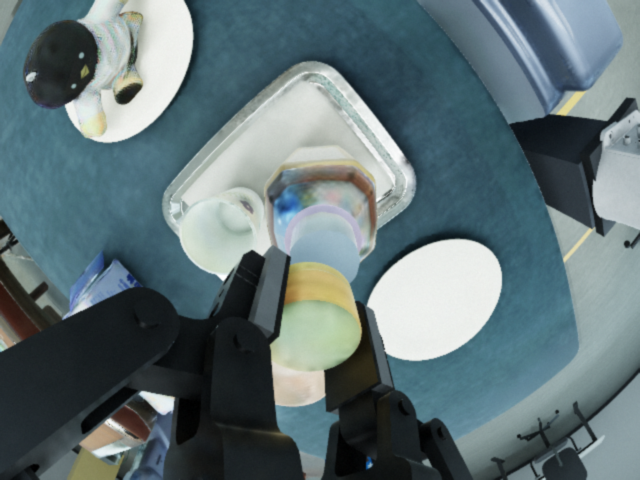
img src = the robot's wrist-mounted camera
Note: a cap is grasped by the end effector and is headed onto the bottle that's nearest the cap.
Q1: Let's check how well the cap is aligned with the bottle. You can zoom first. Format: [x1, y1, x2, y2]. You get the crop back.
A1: [230, 160, 430, 360]
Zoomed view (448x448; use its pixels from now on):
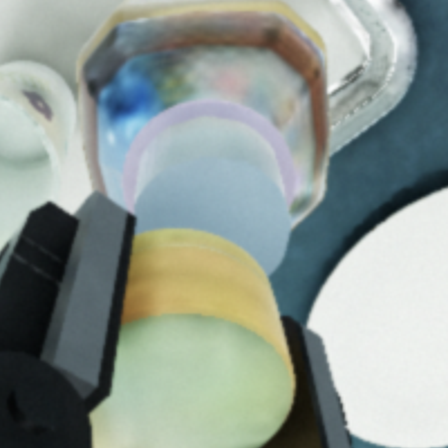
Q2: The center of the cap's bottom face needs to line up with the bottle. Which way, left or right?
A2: Right
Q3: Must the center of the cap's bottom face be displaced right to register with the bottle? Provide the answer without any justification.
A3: Yes
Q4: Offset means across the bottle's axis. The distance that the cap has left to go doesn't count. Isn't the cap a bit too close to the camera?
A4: No
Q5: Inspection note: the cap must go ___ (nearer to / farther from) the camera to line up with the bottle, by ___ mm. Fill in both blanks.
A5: Nearer to, 9.6 mm
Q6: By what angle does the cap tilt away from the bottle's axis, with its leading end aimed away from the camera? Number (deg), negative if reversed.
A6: 0
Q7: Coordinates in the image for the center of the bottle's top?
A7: [211, 231]
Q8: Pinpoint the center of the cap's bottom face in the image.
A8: [174, 315]
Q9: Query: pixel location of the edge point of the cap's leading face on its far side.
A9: [175, 387]
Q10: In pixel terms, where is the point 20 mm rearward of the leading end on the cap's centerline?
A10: [178, 402]
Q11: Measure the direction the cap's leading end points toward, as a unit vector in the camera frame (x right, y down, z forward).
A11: [-0.07, -0.41, 0.91]
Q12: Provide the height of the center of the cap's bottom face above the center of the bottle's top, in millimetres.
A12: 10.3 mm
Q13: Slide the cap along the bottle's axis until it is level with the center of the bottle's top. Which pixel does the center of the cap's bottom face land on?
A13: [175, 279]
